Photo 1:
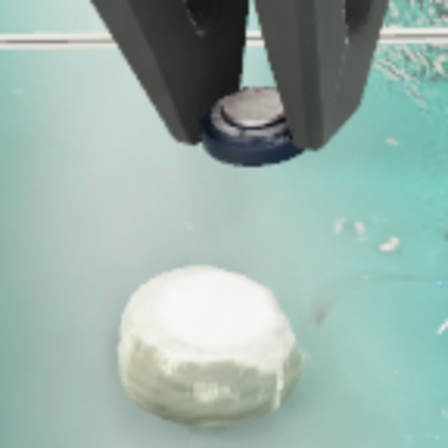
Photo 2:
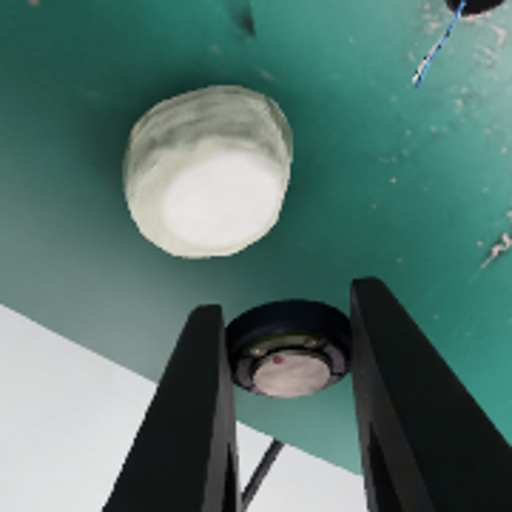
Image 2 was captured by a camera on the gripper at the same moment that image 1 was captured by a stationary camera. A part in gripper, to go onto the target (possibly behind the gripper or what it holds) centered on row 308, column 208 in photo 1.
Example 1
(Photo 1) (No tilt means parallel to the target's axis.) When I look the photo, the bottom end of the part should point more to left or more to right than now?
left

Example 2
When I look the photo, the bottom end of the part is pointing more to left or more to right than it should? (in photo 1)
right

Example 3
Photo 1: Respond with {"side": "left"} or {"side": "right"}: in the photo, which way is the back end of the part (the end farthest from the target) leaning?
{"side": "left"}

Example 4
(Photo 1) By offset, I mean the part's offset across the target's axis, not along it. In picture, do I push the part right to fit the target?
No

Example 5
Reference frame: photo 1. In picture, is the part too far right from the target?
Yes

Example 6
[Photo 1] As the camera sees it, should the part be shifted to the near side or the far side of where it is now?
the near side
